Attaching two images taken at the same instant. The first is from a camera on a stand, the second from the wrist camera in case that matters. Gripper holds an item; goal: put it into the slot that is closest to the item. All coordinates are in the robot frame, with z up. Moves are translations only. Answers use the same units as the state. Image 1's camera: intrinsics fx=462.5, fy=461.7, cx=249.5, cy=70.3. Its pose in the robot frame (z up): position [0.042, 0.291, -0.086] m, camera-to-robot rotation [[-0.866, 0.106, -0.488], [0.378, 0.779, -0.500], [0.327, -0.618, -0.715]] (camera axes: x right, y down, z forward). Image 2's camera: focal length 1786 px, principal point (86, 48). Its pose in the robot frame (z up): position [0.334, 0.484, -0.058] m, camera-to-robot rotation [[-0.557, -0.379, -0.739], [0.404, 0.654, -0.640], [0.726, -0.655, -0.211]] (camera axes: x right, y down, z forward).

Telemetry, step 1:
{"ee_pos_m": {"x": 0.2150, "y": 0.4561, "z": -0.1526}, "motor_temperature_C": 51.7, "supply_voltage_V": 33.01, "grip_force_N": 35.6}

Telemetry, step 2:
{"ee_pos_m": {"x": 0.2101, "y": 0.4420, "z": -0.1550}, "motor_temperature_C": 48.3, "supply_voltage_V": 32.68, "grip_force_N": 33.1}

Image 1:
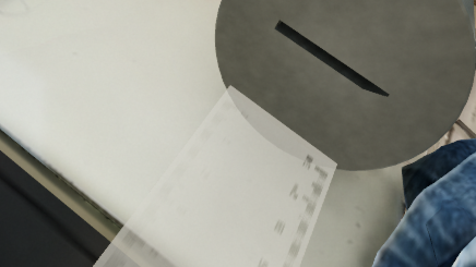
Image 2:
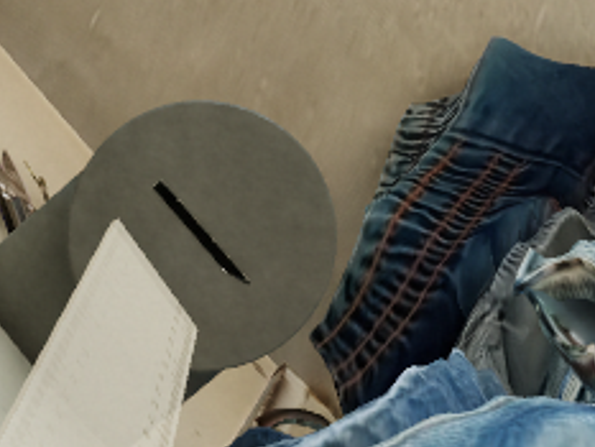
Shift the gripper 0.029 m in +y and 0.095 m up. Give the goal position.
{"x": 0.2101, "y": 0.4710, "z": -0.0600}
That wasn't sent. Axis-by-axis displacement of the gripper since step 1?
{"x": -0.0049, "y": -0.0141, "z": -0.0024}
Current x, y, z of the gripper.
{"x": 0.2101, "y": 0.4420, "z": -0.1550}
